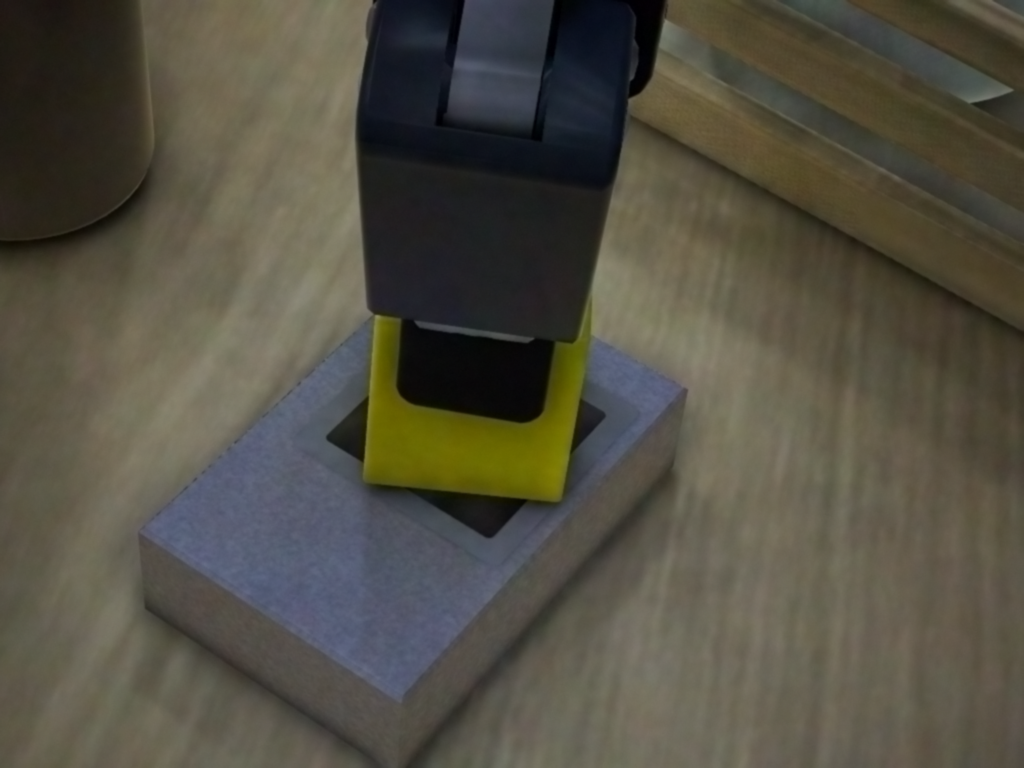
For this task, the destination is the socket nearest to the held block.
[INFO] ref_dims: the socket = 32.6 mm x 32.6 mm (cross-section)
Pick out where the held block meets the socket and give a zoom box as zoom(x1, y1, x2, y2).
zoom(250, 180, 750, 680)
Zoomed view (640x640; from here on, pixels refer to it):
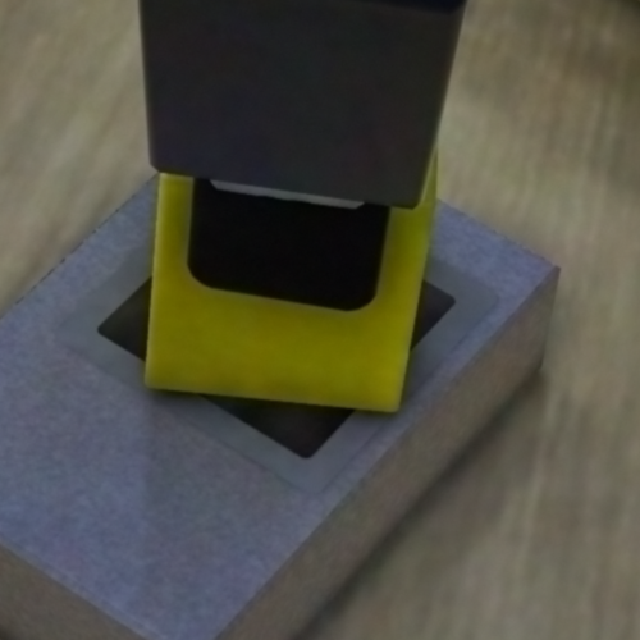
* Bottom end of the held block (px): (279, 303)
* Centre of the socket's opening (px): (278, 315)
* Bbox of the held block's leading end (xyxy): [143, 198, 407, 413]
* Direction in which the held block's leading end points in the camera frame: [-0.10, 0.66, 0.75]
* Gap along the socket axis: 1.5 mm
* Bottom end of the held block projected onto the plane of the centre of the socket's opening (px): (279, 310)
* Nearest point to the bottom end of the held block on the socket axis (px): (278, 307)

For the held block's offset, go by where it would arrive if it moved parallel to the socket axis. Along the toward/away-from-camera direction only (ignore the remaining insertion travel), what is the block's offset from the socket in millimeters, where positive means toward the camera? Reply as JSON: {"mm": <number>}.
{"mm": -0.7}

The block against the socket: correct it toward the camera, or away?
toward the camera

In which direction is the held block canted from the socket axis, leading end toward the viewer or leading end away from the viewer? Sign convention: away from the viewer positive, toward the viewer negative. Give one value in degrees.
0

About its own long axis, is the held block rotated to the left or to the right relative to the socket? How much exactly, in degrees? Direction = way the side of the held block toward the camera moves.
Right, 32°

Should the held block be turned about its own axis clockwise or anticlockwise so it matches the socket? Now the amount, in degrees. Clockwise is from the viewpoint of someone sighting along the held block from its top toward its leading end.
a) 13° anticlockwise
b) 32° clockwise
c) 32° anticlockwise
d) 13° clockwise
b

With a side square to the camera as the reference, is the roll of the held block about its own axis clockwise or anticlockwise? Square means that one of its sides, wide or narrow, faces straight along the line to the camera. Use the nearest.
Anticlockwise

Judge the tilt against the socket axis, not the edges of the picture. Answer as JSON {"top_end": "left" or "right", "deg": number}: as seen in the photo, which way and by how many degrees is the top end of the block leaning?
{"top_end": "right", "deg": 2}

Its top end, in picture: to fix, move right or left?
left
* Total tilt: 2°
